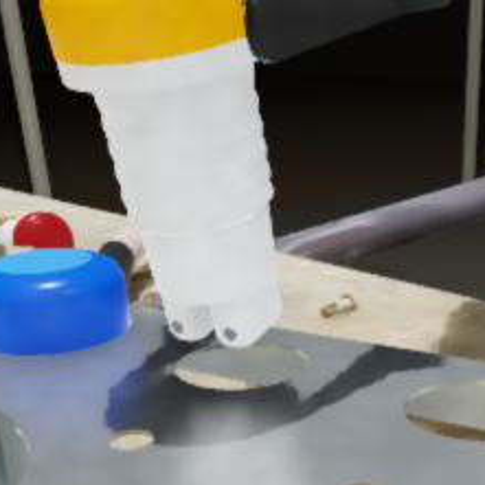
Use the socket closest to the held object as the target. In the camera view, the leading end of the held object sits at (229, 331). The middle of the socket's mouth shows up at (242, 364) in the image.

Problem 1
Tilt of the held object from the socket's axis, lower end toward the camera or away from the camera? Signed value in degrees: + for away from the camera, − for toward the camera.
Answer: 8
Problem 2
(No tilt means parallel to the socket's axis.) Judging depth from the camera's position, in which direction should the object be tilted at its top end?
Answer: Away from the camera's position
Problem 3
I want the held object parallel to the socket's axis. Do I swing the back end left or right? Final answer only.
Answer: right
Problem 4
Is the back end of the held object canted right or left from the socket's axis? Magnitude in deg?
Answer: left, 7°
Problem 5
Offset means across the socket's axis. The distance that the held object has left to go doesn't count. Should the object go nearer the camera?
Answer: No
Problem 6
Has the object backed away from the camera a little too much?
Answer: No
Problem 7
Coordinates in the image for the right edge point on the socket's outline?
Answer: (308, 359)
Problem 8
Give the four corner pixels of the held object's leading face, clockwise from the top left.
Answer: (170, 343), (211, 309), (286, 318), (248, 355)
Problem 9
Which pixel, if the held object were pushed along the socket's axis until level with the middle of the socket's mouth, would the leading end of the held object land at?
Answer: (233, 378)
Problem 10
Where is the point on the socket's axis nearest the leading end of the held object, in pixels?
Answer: (238, 317)
